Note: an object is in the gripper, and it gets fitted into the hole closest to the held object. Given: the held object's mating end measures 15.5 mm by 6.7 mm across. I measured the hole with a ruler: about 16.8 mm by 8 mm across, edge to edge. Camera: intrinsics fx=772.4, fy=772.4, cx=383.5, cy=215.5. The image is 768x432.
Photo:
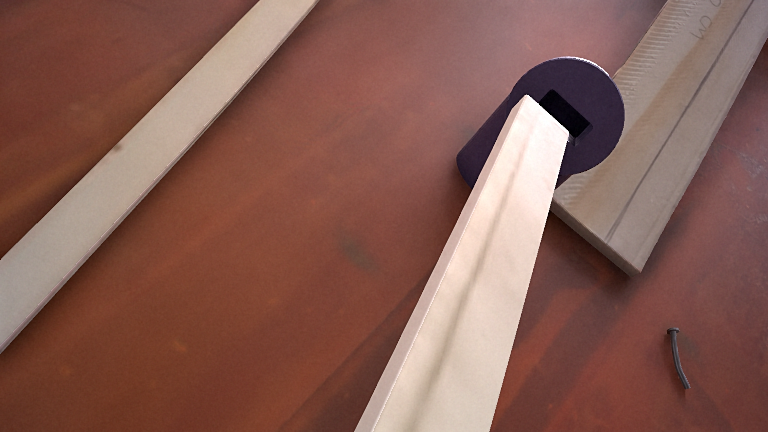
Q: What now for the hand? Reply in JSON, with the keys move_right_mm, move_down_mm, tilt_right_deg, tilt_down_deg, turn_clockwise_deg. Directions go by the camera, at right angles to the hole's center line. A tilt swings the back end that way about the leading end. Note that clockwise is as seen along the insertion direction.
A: {"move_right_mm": 5.4, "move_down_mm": 1.2, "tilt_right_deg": 3, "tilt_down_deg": -12, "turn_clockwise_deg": -1}
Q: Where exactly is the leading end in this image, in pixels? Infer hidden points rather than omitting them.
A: (540, 120)
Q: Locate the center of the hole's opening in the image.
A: (563, 117)
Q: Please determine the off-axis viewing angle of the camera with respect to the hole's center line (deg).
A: 5°
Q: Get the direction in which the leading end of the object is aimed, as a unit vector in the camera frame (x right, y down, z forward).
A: [0.29, -0.40, 0.87]
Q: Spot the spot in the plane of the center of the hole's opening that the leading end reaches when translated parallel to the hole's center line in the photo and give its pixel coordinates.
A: (544, 113)
